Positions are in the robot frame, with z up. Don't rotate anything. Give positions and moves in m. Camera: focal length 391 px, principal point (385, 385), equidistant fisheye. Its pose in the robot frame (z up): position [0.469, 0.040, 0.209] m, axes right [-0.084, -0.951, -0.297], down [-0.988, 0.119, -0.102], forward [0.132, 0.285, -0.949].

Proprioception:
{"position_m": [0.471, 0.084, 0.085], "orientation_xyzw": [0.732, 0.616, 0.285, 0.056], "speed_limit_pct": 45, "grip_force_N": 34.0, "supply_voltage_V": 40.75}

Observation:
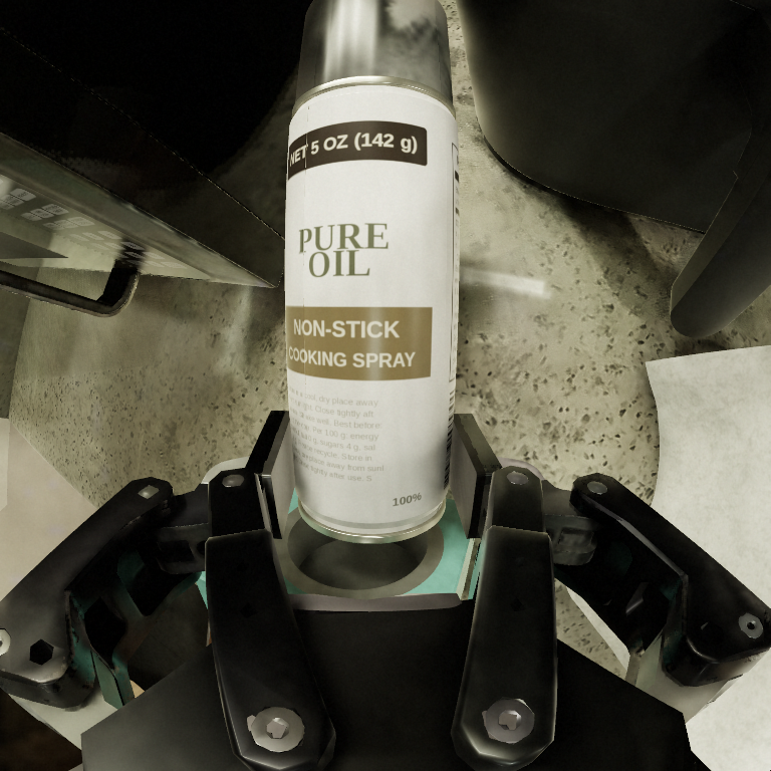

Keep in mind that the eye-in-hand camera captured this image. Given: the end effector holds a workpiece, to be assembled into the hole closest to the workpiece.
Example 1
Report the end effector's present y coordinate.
0.084
